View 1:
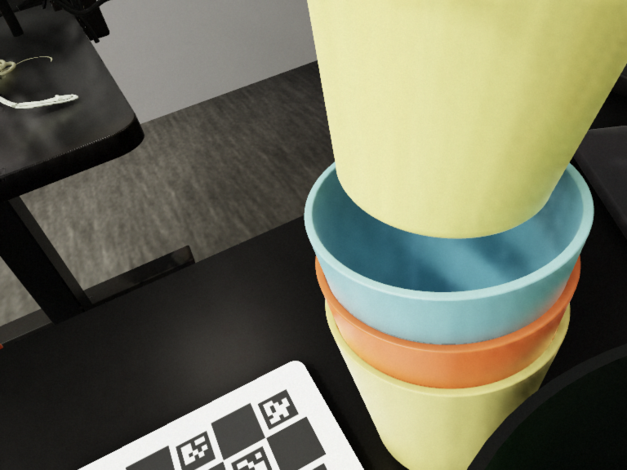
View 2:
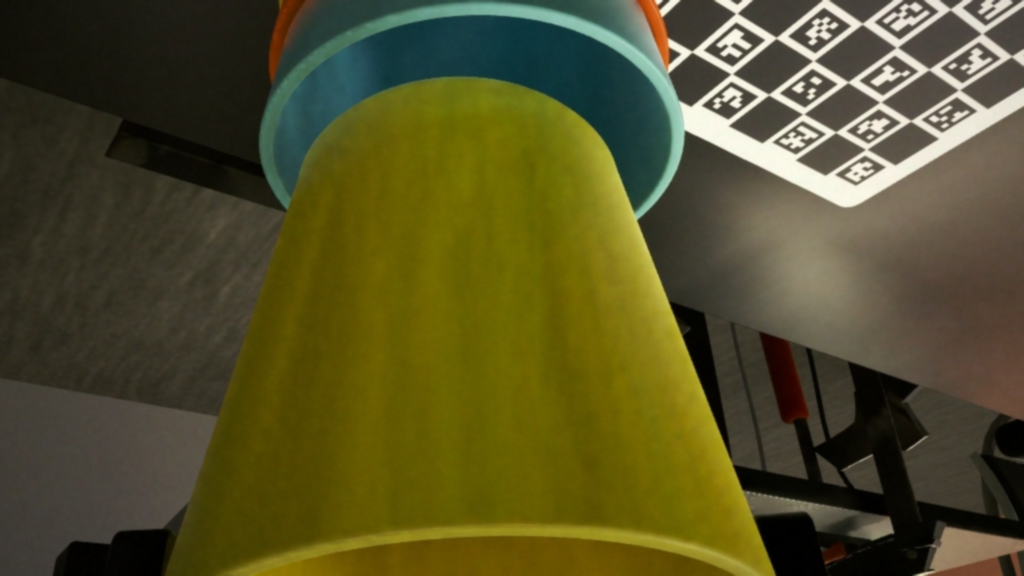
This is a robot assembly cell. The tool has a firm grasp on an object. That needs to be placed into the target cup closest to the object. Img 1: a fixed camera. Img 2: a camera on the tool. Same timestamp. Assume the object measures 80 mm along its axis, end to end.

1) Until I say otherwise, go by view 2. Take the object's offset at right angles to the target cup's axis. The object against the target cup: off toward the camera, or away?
away
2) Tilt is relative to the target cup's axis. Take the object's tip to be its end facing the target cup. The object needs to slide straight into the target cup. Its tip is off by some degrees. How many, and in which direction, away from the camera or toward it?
8 degrees, away from the camera.
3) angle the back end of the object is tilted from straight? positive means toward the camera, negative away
+8°
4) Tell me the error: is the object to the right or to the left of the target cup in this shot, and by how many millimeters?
To the left, 3 millimeters
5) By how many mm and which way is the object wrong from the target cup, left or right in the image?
3 mm left
